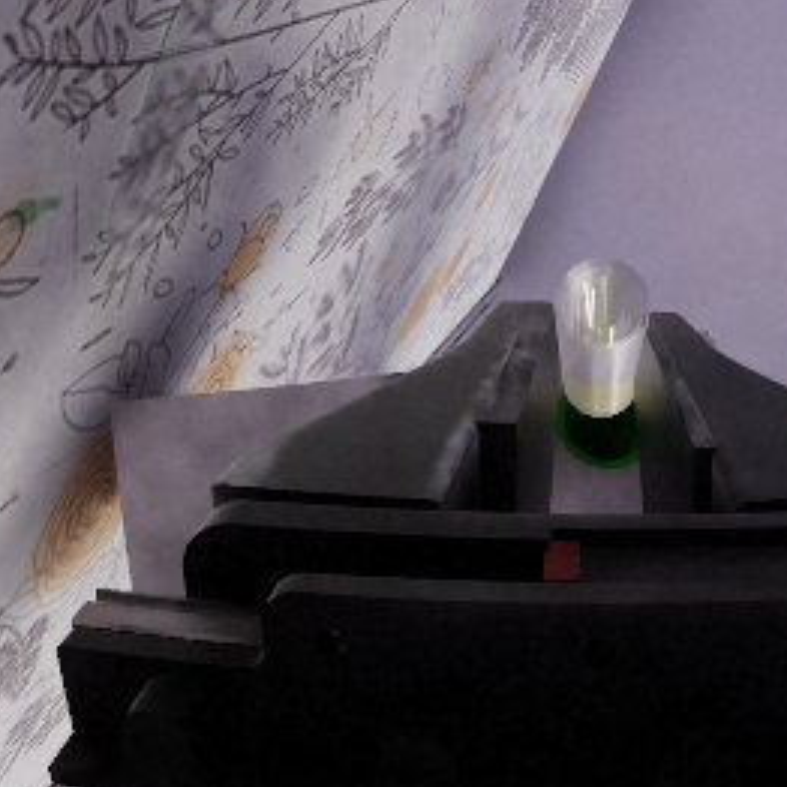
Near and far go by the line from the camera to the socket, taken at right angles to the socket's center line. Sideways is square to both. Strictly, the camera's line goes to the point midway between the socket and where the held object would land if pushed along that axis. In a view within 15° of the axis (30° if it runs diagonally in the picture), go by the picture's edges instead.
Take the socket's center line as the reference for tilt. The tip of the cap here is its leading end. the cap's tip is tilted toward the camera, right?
no
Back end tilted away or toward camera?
toward
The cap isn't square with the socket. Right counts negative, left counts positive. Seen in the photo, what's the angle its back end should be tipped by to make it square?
-7.3°
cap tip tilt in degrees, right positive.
7.3
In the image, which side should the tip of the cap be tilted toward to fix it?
Left
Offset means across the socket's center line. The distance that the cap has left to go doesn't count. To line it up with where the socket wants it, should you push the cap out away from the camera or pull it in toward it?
Pull in
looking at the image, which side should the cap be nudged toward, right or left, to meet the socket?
right
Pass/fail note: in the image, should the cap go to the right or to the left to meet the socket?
To the right
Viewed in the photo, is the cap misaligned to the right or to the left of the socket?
Left
